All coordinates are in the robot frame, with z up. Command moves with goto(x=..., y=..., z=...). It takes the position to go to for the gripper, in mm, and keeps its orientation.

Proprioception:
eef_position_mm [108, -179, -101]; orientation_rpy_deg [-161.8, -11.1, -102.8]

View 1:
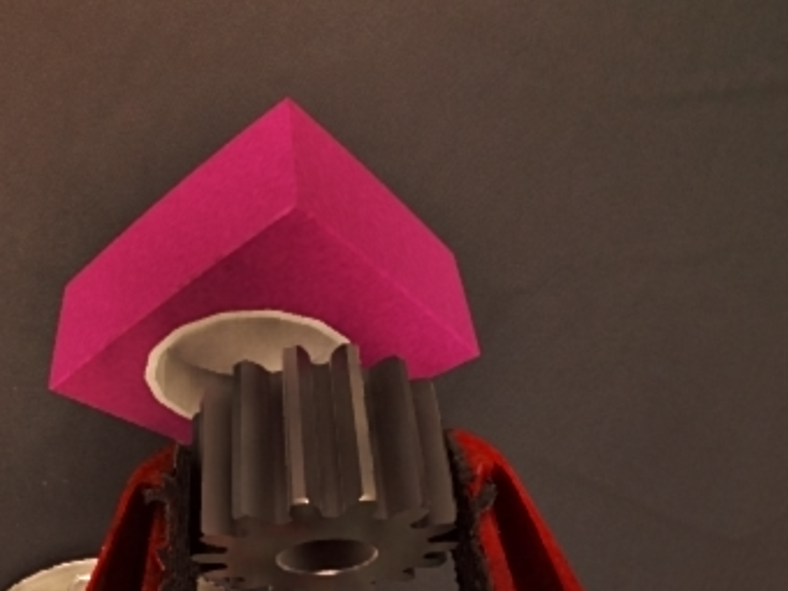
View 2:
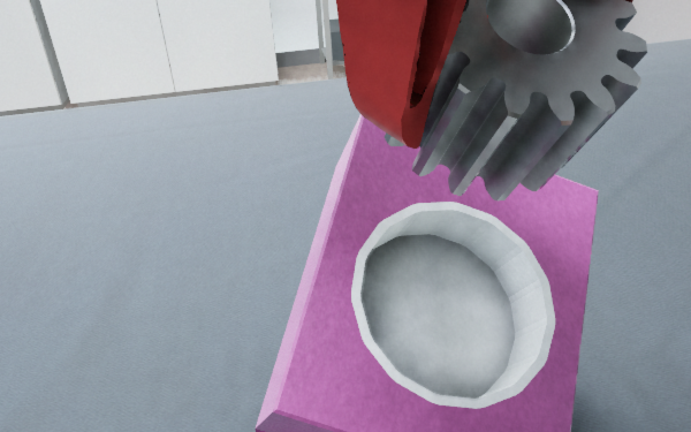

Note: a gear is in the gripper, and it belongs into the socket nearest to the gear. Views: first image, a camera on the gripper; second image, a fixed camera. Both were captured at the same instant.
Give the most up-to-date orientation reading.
[-161.8, -11.1, -102.8]
